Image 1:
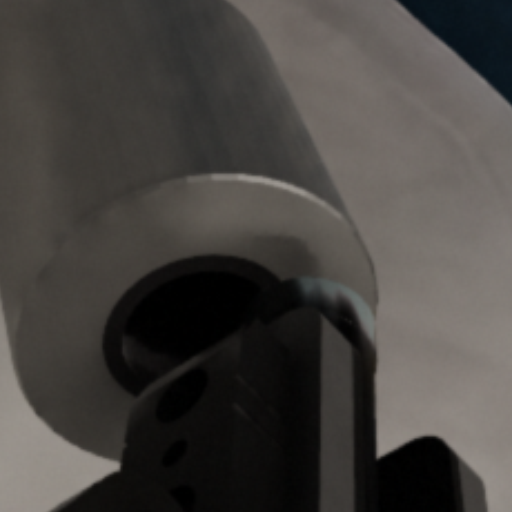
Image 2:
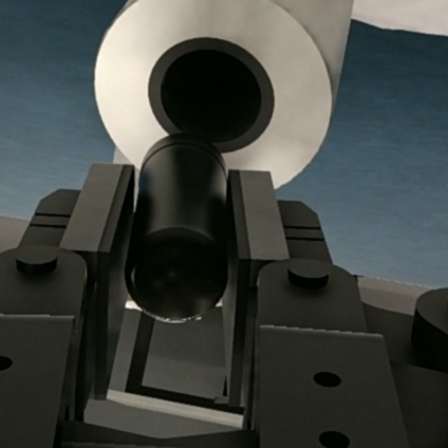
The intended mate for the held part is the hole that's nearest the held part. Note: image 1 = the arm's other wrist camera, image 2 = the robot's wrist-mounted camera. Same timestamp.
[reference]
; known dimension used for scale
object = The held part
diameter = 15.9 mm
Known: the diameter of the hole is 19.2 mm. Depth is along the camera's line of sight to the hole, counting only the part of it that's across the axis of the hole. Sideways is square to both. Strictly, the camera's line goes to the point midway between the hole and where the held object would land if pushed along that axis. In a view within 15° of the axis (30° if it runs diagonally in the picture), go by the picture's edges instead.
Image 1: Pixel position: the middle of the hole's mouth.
[200, 334]
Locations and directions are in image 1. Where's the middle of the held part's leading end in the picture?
[307, 330]
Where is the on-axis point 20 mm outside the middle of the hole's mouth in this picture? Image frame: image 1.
[237, 445]
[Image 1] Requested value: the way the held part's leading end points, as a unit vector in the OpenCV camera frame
[0.02, -0.65, 0.76]
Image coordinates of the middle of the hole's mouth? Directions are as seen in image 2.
[210, 97]
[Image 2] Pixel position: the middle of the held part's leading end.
[183, 173]
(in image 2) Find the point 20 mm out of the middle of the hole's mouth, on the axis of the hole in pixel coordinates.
[187, 148]
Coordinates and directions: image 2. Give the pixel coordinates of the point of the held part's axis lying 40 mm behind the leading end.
[176, 266]
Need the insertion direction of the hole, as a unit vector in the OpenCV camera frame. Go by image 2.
[0.21, -0.48, 0.85]
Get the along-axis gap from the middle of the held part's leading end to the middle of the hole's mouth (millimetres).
8.4 mm
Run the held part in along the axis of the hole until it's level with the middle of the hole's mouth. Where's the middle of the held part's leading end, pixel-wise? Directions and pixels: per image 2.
[193, 151]
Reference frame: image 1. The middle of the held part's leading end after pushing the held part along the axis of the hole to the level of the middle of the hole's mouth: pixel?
[289, 286]
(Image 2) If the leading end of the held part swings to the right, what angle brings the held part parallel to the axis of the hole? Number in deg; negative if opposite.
6
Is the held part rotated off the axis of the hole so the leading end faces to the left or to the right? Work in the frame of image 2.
Left
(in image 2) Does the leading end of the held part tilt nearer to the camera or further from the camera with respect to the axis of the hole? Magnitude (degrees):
Further, 14°
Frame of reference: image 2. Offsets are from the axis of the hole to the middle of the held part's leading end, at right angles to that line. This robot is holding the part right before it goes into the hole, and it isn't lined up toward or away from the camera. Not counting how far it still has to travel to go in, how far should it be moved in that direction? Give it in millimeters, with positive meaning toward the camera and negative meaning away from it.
+12.4 mm
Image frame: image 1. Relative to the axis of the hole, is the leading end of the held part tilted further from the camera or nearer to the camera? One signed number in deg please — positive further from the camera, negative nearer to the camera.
5
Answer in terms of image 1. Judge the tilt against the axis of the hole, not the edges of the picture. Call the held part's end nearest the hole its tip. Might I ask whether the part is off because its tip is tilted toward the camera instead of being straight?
No
